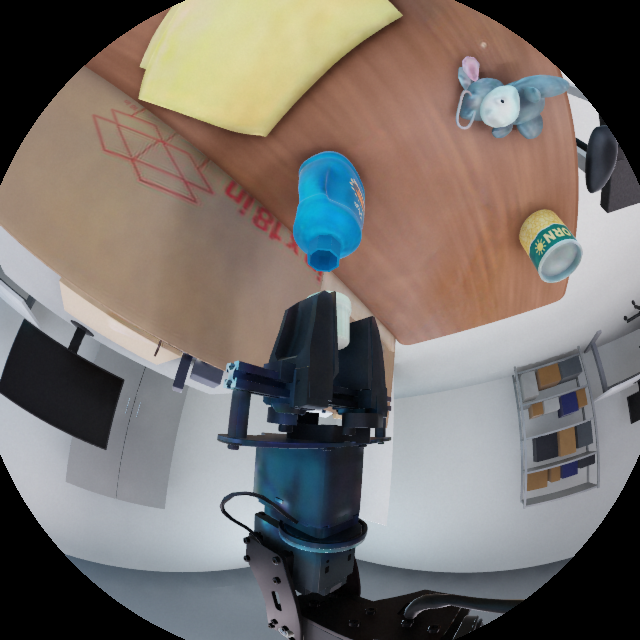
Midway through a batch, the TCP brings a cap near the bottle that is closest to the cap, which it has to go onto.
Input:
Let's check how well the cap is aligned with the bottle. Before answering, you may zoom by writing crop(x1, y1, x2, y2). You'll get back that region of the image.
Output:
crop(270, 220, 370, 320)
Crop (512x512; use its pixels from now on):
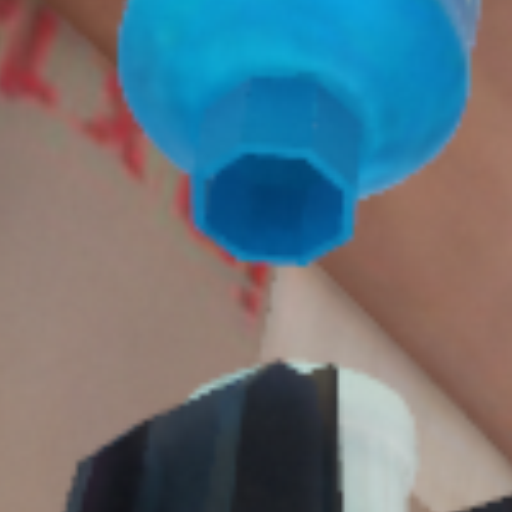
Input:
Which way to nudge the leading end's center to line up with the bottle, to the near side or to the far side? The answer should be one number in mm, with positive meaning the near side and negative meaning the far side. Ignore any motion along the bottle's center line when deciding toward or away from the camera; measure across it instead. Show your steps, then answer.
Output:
Leading end at (292, 430), bottle at (273, 207)
Gap along the axis ≈ 28.9 mm
Pushed straight on, it lands at (312, 237)
Its miss has a component of 24.6 px to the far side
Scale that way ≈ 5.97 px/mm
Offset = 24.6 / 5.97 = 4.1 mm
So: 4.1
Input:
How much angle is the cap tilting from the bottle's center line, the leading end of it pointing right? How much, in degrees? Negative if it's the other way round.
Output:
-7
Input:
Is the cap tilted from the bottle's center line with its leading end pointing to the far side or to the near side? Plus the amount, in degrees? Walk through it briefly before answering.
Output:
If it were straight, the cap would be seen about 54° from end-on
It's seen about 57° from end-on
Its back end leans 57 - 54 = 3° to the far side, so its leading end points to the near side
So: near side, 3°
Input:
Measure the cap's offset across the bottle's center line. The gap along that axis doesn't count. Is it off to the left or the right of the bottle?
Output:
right
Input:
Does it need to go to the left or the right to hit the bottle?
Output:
left
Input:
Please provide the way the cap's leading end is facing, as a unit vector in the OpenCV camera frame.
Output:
[-0.02, -0.87, 0.49]
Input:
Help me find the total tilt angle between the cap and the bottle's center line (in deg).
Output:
8°
